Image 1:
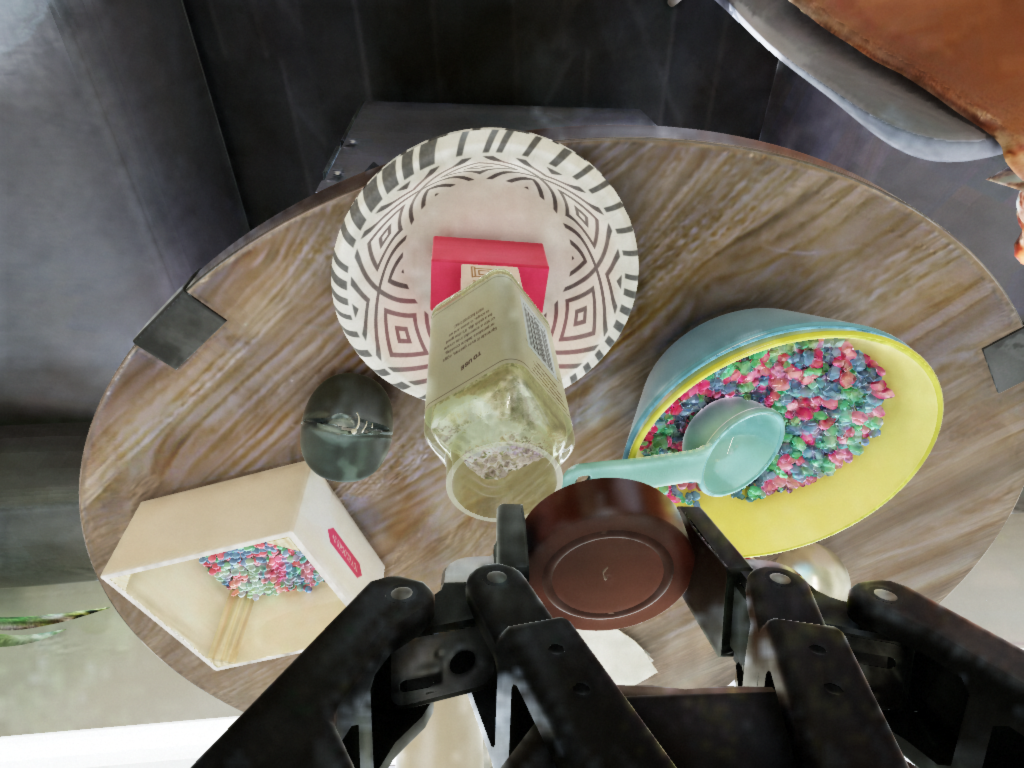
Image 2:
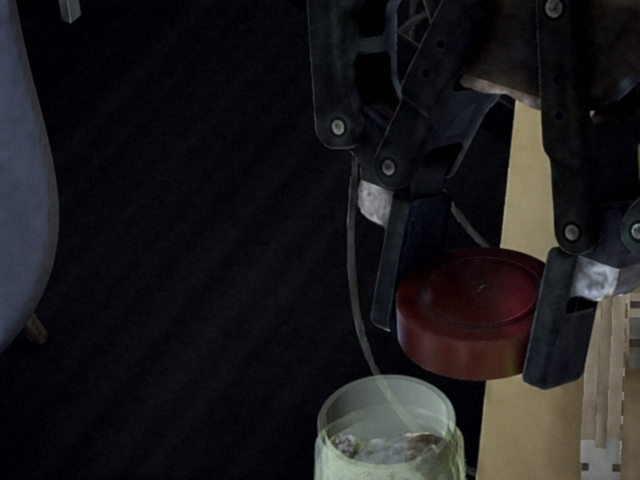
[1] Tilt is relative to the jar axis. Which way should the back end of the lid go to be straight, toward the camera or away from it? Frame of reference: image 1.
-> Away from the camera, by 5°.
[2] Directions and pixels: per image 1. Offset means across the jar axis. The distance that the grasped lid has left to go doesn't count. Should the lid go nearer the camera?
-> No
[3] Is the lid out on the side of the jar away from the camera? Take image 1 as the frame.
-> No
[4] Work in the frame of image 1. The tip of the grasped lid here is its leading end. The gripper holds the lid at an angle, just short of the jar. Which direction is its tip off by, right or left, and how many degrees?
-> Right, 2 degrees
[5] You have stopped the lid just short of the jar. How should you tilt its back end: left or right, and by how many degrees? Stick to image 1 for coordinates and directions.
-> Right, 2°
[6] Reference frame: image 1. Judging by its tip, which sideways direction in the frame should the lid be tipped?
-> Left
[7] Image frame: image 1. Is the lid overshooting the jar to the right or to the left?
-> right
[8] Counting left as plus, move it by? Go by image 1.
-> 25.4 mm
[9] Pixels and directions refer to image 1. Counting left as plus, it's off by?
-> -25.4 mm
